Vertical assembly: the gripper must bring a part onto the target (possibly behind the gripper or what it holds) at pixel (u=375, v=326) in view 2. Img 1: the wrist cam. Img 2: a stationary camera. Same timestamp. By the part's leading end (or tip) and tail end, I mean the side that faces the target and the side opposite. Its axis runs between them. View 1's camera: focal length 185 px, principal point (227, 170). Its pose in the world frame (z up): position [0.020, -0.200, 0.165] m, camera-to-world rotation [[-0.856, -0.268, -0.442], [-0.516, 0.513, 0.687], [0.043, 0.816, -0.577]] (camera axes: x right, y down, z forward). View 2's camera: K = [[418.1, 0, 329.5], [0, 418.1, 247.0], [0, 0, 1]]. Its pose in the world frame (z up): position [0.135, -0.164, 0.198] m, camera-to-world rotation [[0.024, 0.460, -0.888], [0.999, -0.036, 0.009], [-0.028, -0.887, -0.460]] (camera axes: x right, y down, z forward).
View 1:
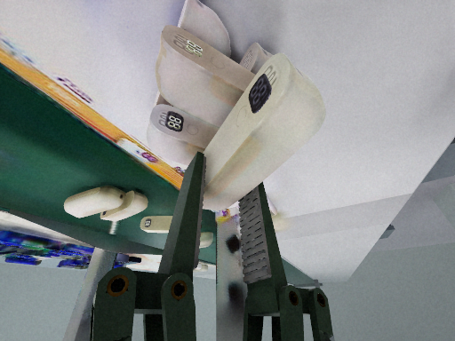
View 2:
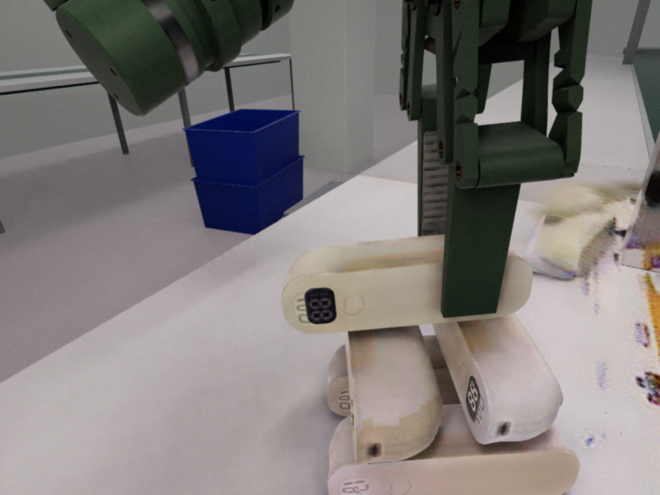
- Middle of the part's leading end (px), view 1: (236, 137)
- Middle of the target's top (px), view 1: (241, 114)
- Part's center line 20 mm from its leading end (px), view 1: (239, 159)
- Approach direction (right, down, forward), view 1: [-0.04, -0.82, 0.58]
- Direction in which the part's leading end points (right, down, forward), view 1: [-0.07, -0.78, 0.62]
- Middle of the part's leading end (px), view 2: (401, 309)
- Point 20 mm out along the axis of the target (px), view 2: (376, 293)
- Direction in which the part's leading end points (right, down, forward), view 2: [0.09, 0.88, 0.46]
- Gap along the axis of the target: 7 mm
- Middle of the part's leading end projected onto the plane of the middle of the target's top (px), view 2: (400, 321)
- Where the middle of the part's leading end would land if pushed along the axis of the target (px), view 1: (235, 130)
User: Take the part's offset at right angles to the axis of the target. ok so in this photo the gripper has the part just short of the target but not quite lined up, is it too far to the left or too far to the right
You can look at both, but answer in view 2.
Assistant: too far to the right
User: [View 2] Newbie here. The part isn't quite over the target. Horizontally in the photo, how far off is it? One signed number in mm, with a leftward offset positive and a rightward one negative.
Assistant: -12 mm
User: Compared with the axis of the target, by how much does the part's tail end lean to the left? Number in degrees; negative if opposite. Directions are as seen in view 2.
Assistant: 3
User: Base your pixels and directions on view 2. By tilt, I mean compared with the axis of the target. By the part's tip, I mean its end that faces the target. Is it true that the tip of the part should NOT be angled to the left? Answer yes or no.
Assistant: no
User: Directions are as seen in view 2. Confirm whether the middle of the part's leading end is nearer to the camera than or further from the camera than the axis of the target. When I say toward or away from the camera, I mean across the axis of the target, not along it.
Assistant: Further
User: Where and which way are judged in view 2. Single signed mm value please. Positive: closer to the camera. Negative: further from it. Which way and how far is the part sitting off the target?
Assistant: -6
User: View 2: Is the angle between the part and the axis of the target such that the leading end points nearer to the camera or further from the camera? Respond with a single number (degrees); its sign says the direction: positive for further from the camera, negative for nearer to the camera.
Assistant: 1
